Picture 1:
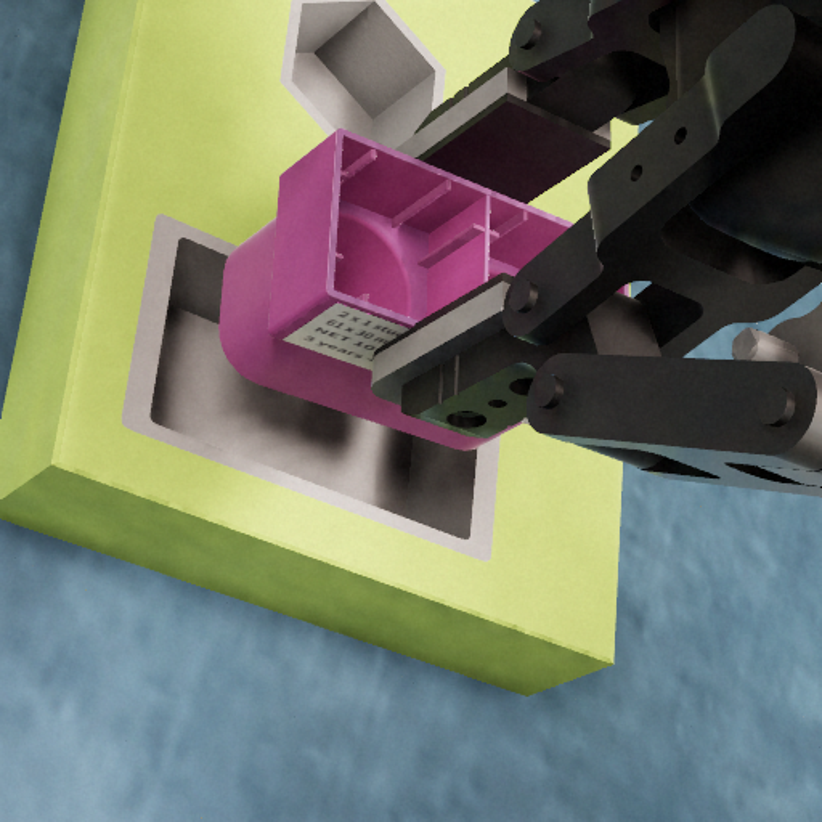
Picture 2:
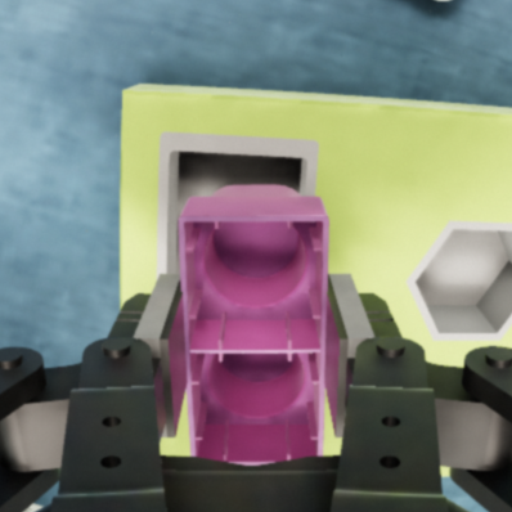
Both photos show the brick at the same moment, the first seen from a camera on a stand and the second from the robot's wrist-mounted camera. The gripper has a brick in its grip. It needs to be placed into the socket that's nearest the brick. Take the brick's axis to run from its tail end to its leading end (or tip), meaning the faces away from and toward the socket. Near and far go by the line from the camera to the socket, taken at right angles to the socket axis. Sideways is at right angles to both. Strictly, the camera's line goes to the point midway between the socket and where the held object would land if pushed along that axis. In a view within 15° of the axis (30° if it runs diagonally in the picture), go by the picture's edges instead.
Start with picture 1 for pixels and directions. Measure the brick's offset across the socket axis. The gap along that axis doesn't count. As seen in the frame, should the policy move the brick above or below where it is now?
Below

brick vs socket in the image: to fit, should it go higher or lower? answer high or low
low

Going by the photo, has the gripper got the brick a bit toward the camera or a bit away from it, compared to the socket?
A bit away from the camera, 6.4 mm.

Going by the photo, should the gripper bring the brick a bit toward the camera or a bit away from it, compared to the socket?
A bit toward the camera, 6.4 mm.

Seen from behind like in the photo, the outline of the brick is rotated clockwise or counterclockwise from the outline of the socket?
counterclockwise

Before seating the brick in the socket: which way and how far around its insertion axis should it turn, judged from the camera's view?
clockwise 4°

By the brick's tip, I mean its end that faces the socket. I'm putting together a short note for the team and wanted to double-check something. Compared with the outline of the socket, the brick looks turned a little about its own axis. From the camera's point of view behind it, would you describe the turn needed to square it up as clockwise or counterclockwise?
Clockwise
